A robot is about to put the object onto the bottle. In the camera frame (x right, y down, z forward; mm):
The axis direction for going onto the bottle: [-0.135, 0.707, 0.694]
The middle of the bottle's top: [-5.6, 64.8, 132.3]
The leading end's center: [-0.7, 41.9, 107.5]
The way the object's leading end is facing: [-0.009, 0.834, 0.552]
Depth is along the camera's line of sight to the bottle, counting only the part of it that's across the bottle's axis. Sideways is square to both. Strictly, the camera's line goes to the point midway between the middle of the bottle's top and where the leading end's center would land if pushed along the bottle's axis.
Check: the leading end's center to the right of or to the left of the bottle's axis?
Right
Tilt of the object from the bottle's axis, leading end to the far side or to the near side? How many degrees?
8.7° to the near side
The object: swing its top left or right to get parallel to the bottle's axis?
Right
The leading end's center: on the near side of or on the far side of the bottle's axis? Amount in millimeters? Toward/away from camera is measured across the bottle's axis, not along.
1.5 mm to the near side
